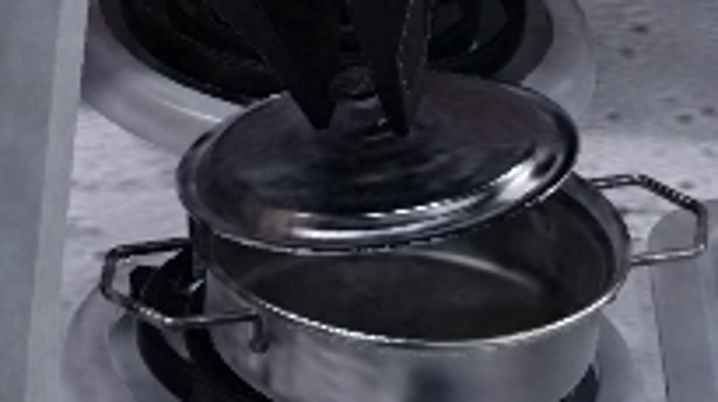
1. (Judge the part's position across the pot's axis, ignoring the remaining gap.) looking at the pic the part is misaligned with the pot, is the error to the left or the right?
to the left

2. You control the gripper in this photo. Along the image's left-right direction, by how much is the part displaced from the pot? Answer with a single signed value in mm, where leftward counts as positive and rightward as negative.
+8.6 mm

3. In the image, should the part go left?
No

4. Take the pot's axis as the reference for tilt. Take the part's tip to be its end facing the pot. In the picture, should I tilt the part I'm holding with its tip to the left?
Yes

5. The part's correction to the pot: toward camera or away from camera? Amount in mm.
Toward camera, 7.9 mm.

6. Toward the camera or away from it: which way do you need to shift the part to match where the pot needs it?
Toward

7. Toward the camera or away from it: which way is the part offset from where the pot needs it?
Away

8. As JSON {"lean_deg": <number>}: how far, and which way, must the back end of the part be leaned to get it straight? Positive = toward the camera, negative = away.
{"lean_deg": 3}

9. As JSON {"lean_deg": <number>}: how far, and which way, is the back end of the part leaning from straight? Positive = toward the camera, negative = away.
{"lean_deg": -3}

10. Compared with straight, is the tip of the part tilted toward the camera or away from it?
The tip is tilted 3° toward the camera.
